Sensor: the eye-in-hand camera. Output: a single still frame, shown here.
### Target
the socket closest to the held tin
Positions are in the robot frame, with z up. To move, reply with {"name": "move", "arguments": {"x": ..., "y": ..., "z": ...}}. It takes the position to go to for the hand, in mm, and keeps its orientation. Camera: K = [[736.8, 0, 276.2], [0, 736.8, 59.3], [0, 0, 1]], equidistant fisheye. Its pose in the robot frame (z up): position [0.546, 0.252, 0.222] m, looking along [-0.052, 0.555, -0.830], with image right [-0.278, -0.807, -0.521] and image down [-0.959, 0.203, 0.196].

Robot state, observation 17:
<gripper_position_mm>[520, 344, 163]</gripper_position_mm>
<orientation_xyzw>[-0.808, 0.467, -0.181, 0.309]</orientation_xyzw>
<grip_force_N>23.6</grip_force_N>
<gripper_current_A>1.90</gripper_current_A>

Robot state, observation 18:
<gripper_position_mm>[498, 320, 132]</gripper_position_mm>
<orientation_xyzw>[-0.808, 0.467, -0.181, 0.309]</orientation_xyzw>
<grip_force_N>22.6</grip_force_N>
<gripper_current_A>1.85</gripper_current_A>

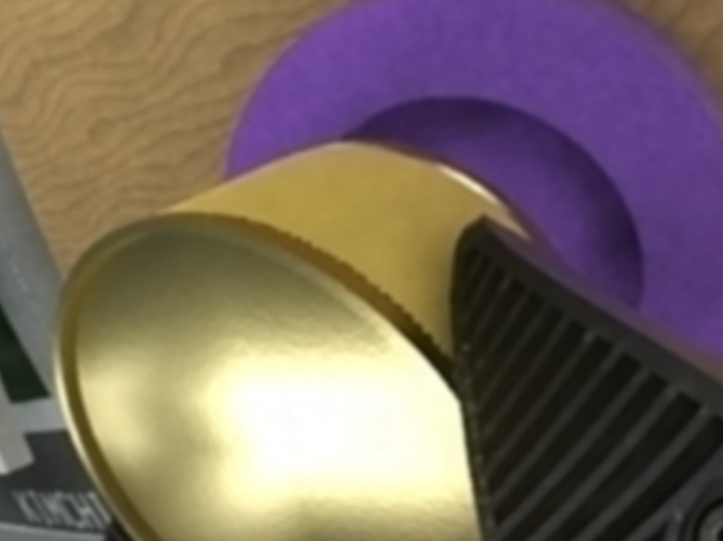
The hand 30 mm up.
{"name": "move", "arguments": {"x": 498, "y": 320, "z": 162}}
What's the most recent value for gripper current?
1.85 A
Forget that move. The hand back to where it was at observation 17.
{"name": "move", "arguments": {"x": 520, "y": 344, "z": 163}}
